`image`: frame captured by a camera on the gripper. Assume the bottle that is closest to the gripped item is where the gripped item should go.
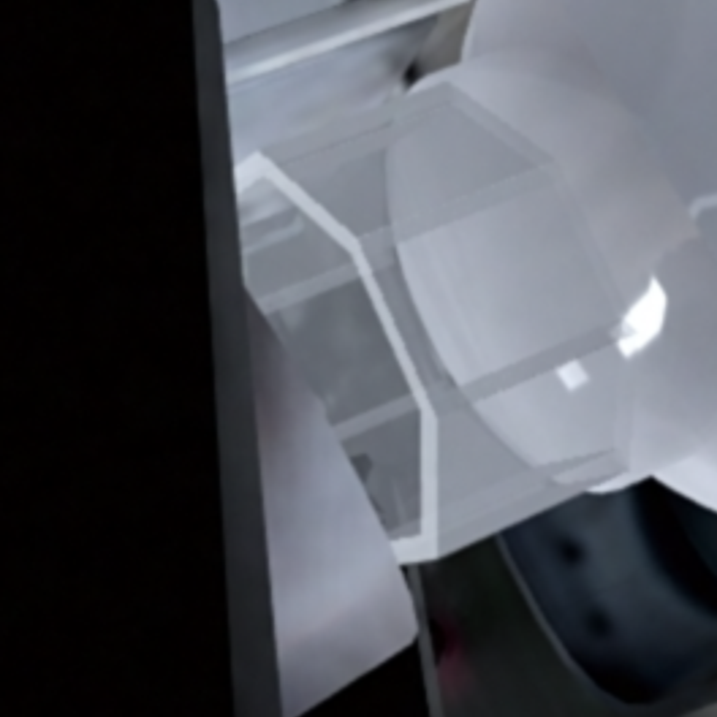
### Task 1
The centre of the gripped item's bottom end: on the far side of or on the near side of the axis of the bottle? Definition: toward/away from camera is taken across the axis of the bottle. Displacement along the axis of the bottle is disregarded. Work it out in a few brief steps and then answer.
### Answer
Leading end at (254, 385), bottle at (311, 362)
Gap along the axis ≈ 5.5 mm
Pushed straight on, it lands at (338, 351)
Its miss has a component of 29.1 px to the near side
Scale that way ≈ 6.93 px/mm
Offset = 29.1 / 6.93 = 4.2 mm
Answer: Near side
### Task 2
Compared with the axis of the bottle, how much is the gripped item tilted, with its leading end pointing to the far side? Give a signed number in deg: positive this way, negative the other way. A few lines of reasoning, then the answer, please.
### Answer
If it were straight, the gripped item would be seen about 69° from end-on
It's seen about 82° from end-on
Its rear end leans 82 - 69 = 13° to the far side, so its leading end points to the near side
Answer: -13
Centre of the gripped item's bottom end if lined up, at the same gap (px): (230, 396)
